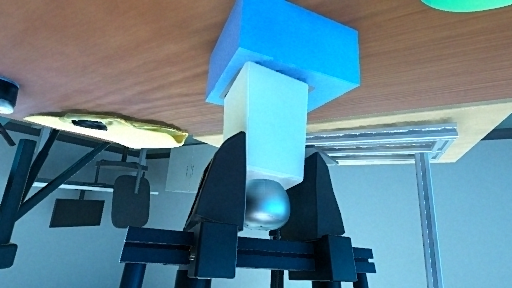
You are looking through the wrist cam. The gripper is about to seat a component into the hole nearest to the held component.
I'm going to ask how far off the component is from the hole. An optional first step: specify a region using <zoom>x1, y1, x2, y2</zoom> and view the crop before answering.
<zoom>120, 0, 400, 280</zoom>
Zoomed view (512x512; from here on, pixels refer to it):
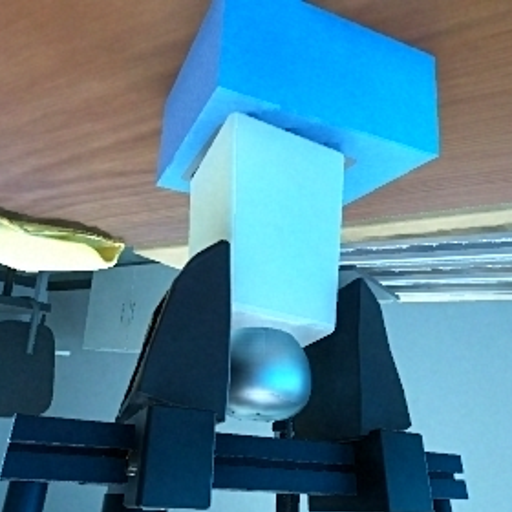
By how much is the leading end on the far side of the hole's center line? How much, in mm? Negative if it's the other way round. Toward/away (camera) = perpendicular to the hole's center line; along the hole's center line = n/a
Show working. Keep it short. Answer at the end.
Leading end at (263, 167), hole at (263, 170)
Gap along the axis ≈ 5.7 mm
Pushed straight in, it lands at (264, 150)
Its miss has a component of 20.2 px towards the camera
Scale that way ≈ 1.4 px/mm
Offset = 20.2 / 1.4 = 14.4 mm
=> -14.4
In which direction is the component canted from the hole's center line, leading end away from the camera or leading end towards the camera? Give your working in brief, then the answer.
If it were straight, the component would be seen about 64° from end-on
It's seen about 49° from end-on
Its back end leans 64 - 49 = 15° towards the camera, so its leading end points away from the camera
=> Away
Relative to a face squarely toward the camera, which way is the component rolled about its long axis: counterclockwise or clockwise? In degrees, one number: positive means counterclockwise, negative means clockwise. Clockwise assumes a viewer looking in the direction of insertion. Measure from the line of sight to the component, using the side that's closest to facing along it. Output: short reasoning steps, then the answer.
Across its leading end, its midline runs from (208, 147) to (314, 185)
Square to the camera, that would run from (204, 165) to (323, 169)
So it's rolled about 26° clockwise
=> -26
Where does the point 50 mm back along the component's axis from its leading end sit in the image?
(257, 319)
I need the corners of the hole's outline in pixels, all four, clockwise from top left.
(228, 128), (347, 161), (288, 200), (189, 178)
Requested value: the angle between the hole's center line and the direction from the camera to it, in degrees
65 degrees
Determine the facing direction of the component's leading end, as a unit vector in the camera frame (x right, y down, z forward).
[0.05, -0.88, 0.48]
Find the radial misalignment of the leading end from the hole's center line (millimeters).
14.4 mm
